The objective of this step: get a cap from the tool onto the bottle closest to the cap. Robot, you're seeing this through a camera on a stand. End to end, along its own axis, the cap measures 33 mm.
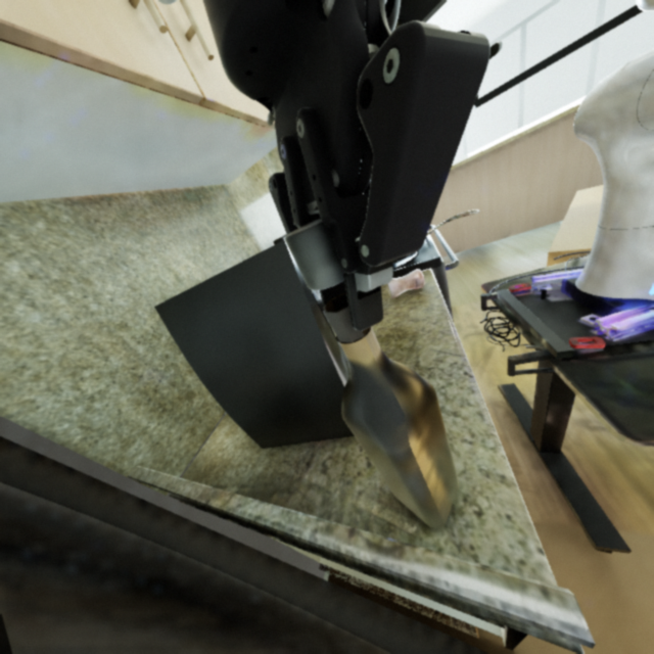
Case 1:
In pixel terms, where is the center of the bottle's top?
(339, 302)
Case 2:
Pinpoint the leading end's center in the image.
(330, 278)
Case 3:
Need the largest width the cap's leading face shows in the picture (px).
48
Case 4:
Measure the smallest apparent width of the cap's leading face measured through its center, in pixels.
16
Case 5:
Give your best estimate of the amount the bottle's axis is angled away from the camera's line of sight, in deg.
67
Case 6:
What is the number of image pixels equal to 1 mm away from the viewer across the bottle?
0.6
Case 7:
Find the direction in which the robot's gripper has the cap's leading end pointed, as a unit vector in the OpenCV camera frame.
[0.37, 0.78, 0.51]
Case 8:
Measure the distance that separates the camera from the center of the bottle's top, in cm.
13.5 cm
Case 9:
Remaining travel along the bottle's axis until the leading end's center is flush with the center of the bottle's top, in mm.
17.0 mm
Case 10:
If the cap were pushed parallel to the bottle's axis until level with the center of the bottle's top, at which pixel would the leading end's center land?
(340, 301)
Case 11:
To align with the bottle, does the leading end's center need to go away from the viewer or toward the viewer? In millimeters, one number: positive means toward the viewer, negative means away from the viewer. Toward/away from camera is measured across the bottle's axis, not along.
1.3
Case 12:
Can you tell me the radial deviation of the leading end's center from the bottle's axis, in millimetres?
1.7
